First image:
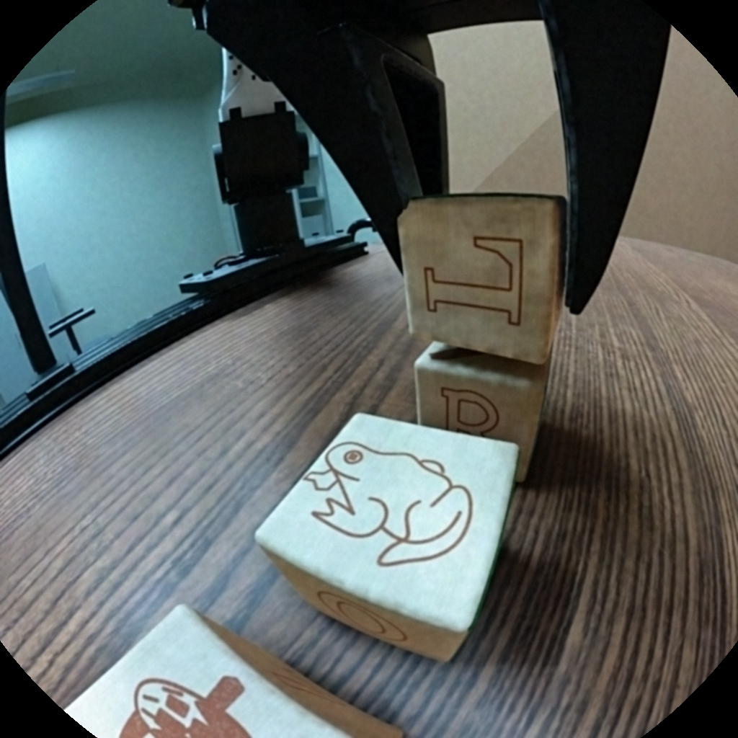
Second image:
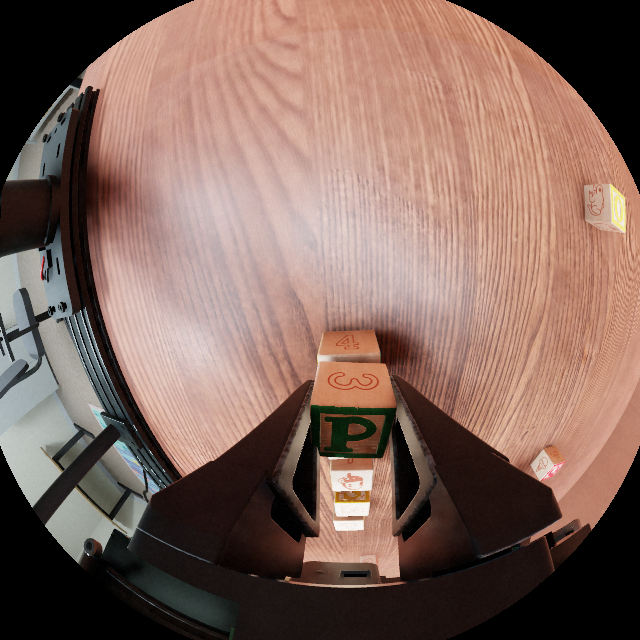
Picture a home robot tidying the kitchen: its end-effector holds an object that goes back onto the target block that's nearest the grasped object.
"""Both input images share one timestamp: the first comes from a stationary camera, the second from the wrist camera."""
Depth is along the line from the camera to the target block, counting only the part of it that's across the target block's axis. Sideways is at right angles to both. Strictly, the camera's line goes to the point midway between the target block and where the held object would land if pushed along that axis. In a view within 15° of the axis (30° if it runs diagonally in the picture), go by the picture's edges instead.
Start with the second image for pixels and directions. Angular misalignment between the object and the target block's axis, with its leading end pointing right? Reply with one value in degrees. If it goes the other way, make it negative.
0
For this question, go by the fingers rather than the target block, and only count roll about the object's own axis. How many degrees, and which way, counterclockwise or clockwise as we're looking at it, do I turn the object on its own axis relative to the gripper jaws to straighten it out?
6 degrees counterclockwise
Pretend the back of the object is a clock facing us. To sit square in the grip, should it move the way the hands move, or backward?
It should move backward, 6°.
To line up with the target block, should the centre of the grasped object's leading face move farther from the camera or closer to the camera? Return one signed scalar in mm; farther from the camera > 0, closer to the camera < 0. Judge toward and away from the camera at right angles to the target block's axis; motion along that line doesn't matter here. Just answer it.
0
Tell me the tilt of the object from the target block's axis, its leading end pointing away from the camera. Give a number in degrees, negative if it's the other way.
-1
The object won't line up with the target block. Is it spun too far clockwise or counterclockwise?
It's spun 5° too far clockwise.
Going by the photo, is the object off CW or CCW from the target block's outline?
It's off 5° CW.
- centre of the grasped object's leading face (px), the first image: (494, 323)
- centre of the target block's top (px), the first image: (492, 342)
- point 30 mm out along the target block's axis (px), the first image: (492, 215)
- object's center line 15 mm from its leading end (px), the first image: (494, 261)
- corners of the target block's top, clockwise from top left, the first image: (454, 314), (555, 328), (548, 386), (411, 361)
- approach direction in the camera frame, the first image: [0.13, 0.86, 0.49]
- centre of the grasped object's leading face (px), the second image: (350, 388)
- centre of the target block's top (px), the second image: (349, 381)
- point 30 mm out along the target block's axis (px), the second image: (350, 425)
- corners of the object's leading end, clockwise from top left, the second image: (318, 359), (386, 362), (377, 412), (318, 410)
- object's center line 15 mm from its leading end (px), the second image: (350, 410)
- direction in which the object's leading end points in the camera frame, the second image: [0.10, -0.36, 0.93]
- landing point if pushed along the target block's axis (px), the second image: (350, 382)
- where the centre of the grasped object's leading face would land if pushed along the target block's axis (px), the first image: (493, 343)
